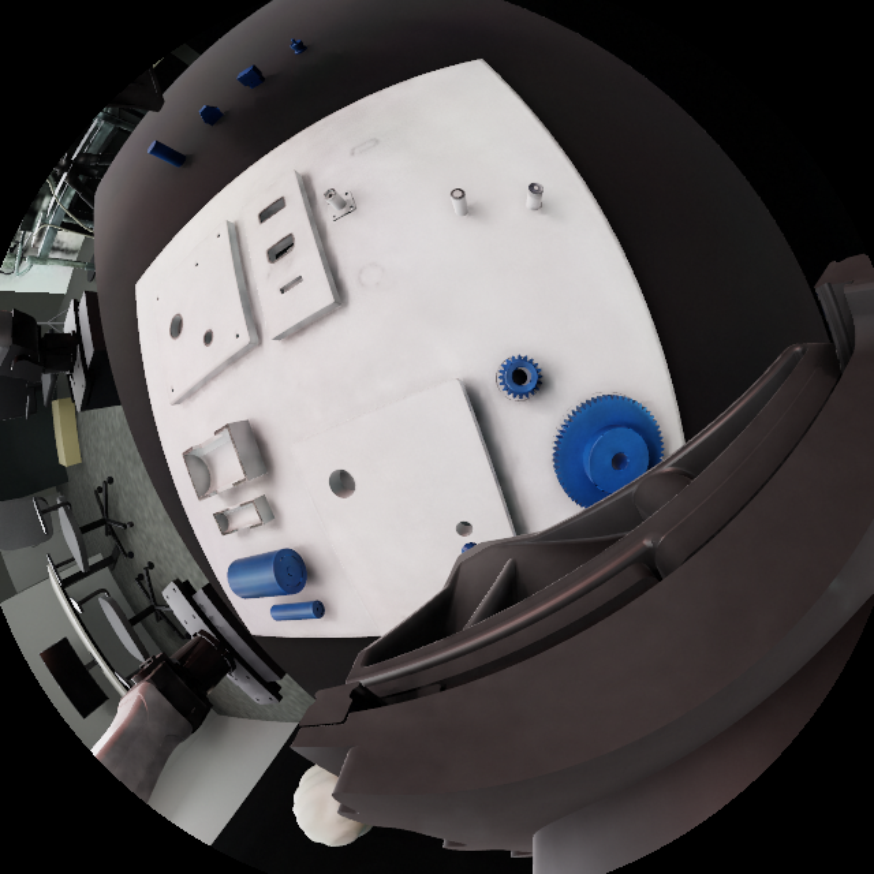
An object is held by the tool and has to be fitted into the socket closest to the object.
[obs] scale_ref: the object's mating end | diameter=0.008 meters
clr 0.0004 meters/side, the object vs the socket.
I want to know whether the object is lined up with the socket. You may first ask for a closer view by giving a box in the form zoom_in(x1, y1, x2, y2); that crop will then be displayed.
zoom_in(410, 470, 550, 610)
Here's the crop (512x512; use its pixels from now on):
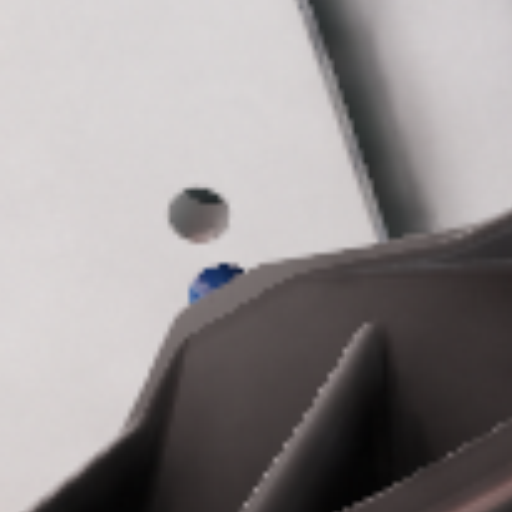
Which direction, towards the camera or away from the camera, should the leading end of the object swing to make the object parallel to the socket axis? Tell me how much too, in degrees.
Hard to tell from this view: somewhere between 27 deg towards and 20 deg away. I'd look again from closer, or from another side.
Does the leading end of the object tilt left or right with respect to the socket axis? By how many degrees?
Hard to tell from this view: somewhere between 58 deg left and 11 deg left. A closer look or another angle would help.
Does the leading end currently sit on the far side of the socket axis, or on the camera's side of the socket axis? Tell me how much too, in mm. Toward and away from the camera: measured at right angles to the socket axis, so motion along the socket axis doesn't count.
camera's side, 4.5 mm
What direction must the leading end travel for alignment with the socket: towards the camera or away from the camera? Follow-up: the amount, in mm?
away, 4.5 mm
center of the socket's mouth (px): [199, 215]
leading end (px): [220, 293]
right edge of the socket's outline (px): [230, 221]
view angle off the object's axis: 23 deg
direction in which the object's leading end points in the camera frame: [-0.14, 0.04, 0.99]
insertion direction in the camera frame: [0.18, -0.17, 0.97]
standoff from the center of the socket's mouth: 28.2 mm
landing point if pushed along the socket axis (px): [238, 195]
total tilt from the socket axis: 23 deg
